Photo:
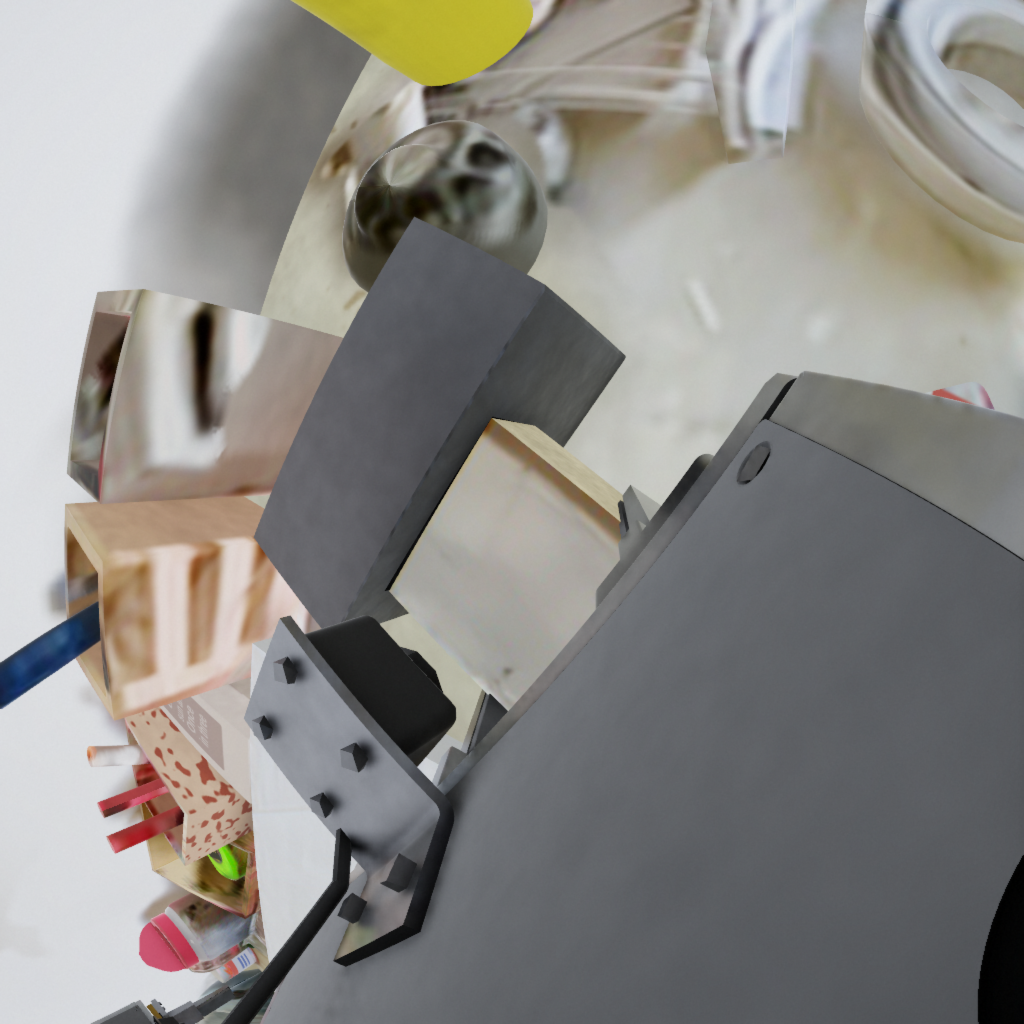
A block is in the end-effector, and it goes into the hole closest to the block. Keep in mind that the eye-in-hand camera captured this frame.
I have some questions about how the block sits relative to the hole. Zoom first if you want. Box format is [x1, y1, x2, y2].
[280, 310, 620, 650]
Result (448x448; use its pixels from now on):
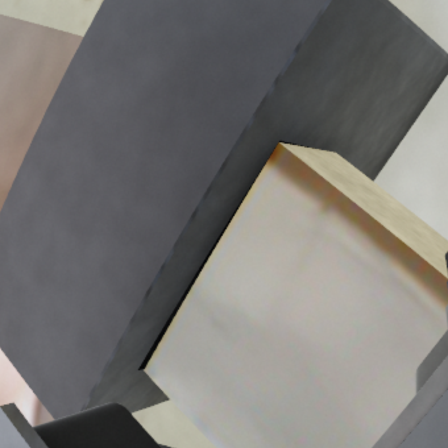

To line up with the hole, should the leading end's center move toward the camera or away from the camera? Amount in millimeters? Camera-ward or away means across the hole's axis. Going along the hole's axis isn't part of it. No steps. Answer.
away, 1 mm

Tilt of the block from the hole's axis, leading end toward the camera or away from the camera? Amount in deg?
away, 0.7°

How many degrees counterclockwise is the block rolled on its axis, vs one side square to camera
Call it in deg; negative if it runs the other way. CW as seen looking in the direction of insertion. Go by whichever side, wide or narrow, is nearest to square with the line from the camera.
+25.5
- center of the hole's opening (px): (235, 261)
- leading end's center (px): (238, 262)
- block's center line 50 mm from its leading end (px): (387, 398)
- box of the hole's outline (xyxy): [137, 140, 335, 370]
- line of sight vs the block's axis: 65.9°
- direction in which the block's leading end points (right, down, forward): [-0.71, -0.62, 0.33]
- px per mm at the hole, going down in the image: 4.0

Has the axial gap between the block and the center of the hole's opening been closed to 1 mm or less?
yes
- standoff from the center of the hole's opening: 1 mm
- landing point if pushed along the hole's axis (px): (235, 259)
